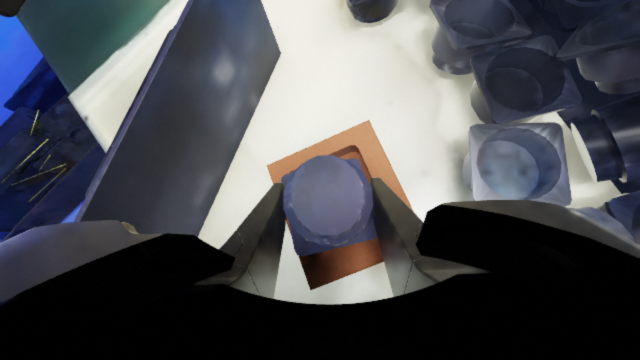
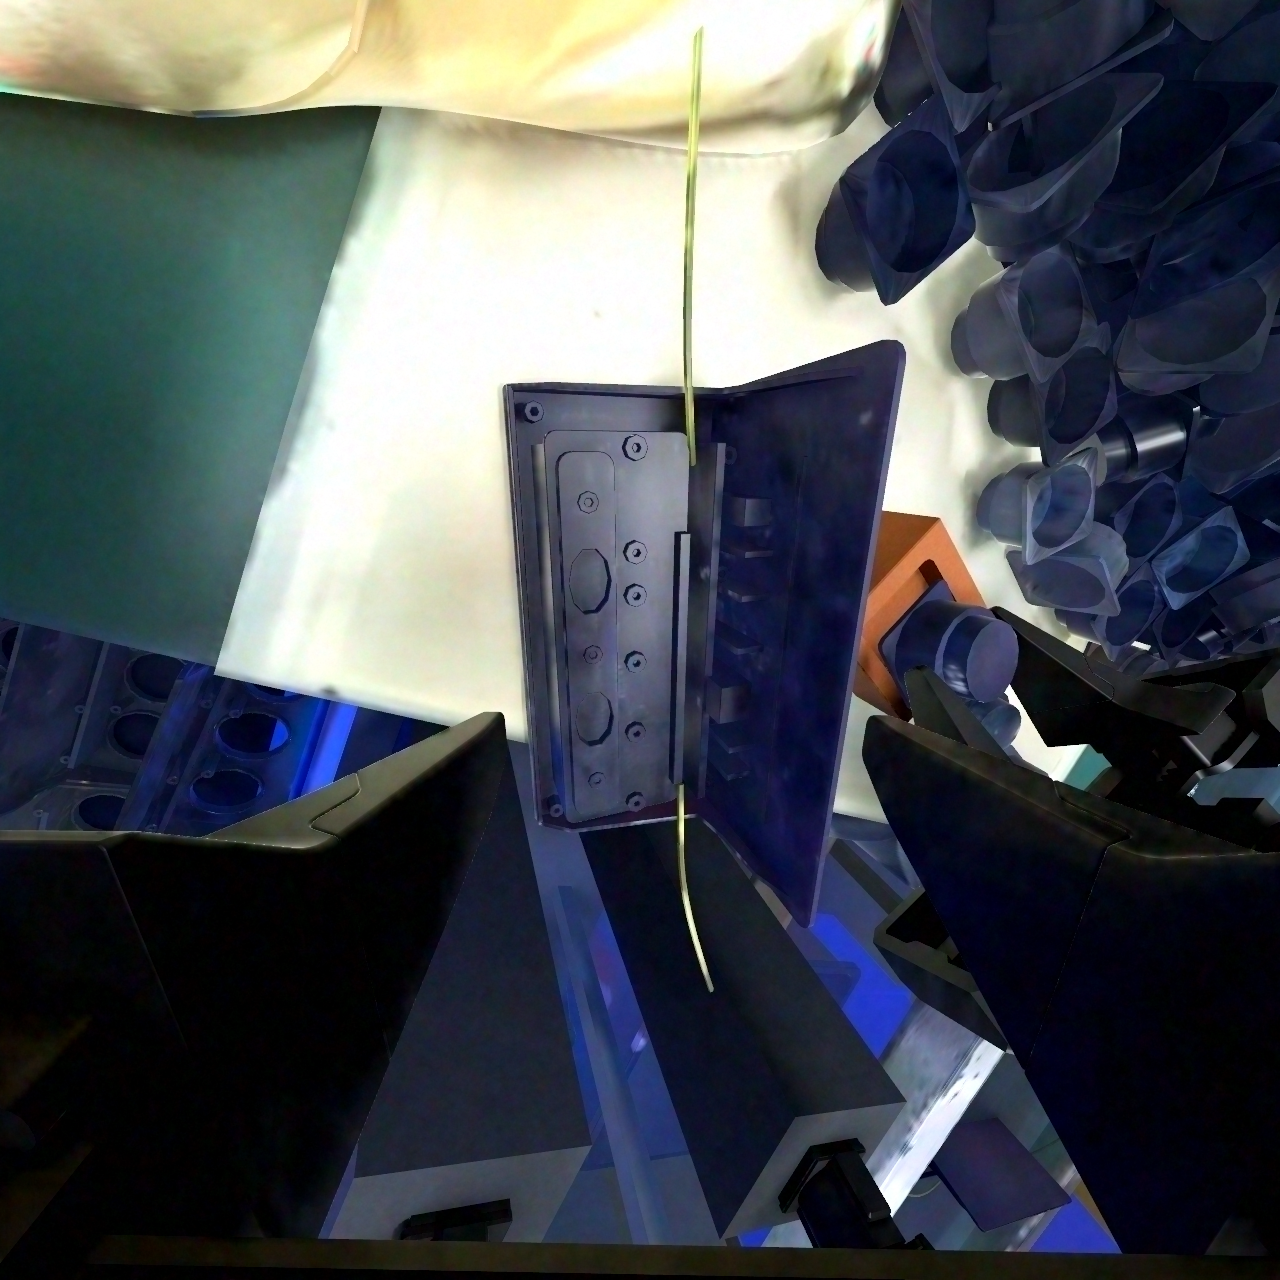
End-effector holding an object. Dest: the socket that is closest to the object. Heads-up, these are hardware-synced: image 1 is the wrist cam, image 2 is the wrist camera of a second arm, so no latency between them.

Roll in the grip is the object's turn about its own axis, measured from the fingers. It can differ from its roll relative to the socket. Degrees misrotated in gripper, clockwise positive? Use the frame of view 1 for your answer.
-10.6°

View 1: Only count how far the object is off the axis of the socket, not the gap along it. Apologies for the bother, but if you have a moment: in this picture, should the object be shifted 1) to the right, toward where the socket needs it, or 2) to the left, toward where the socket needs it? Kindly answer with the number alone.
1

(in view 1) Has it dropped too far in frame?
Yes

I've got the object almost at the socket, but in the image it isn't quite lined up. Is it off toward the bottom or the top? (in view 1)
bottom

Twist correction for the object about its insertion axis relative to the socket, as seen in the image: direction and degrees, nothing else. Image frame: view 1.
counterclockwise 8.1°

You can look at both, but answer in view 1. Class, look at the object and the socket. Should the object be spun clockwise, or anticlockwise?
anticlockwise

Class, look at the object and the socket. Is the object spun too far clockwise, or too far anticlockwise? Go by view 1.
clockwise

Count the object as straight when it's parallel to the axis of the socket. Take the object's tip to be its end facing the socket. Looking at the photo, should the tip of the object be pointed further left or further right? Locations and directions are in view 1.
It should be pointed further right.

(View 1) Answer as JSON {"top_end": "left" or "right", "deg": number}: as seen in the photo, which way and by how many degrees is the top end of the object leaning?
{"top_end": "right", "deg": 7.4}

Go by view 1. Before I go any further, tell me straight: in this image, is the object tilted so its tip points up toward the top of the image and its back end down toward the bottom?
No

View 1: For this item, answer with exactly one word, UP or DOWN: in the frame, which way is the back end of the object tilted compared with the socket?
UP

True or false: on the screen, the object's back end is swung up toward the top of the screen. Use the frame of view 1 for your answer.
True
